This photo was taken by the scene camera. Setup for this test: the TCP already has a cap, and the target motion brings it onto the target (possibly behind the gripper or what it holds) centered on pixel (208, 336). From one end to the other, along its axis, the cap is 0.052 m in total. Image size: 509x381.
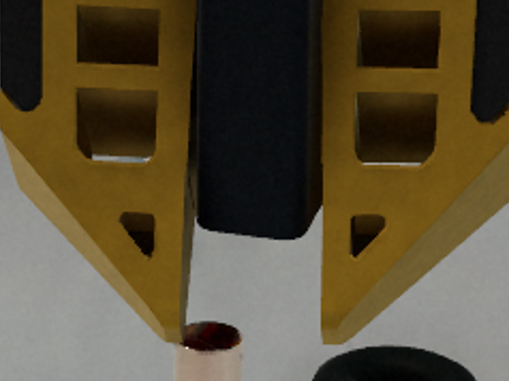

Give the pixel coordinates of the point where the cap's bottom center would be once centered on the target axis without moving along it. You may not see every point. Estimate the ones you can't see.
(211,216)
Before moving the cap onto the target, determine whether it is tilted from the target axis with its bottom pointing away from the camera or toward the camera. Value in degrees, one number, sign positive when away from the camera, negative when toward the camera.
2
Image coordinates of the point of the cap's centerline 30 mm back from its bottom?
(262,4)
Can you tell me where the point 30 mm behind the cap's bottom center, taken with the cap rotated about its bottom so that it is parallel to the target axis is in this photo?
(265,2)
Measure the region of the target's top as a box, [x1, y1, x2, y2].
[174, 320, 243, 351]
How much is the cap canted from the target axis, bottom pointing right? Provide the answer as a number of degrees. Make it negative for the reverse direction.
1
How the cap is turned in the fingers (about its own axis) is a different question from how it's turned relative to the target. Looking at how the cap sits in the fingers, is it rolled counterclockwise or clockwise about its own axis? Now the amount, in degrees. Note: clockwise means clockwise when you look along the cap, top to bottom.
Clockwise, 11 deg
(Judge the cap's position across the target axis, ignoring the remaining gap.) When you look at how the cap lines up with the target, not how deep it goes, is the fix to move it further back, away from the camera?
No
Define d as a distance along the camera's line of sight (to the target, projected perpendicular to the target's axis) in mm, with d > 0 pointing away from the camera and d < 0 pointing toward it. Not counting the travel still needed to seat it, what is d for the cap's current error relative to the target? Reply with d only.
2
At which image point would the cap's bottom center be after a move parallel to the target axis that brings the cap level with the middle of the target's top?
(257,330)
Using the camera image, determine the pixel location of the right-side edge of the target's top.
(243,336)
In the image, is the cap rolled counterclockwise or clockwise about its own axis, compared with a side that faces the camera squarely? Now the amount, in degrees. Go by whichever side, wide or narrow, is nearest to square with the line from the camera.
Clockwise, 14 deg
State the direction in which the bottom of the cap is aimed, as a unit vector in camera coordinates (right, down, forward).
[0.00, 0.87, 0.48]
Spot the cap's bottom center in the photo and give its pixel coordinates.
(260,211)
